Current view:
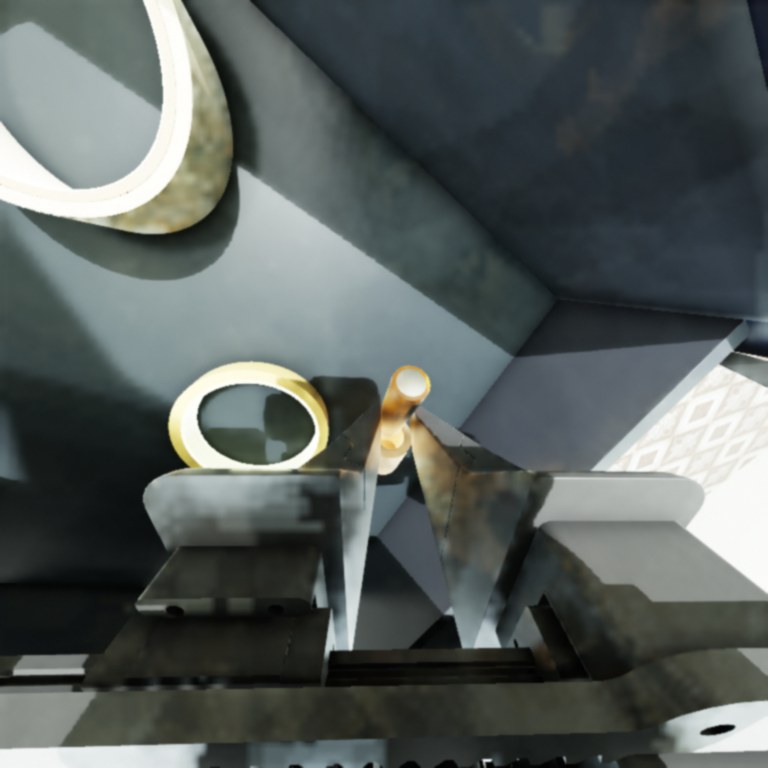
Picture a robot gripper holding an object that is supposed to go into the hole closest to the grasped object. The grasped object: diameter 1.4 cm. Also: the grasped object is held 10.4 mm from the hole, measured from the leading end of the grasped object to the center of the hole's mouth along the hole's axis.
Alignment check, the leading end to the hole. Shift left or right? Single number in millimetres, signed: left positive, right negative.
-4
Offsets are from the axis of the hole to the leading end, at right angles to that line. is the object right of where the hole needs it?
no
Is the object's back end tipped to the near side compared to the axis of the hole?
yes
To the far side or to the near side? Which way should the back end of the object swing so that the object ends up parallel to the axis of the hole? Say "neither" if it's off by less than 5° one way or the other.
neither
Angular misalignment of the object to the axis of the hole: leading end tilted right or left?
left
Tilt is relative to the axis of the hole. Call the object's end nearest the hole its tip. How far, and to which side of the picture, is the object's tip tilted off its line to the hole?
3.8° to the left
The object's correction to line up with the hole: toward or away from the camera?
Toward
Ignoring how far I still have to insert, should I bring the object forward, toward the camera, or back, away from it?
I should bring it forward.
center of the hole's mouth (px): [391, 436]
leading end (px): [388, 423]
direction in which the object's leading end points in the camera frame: [-0.14, 0.44, 0.89]
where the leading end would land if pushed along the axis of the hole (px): [386, 430]
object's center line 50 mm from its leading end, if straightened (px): [404, 372]
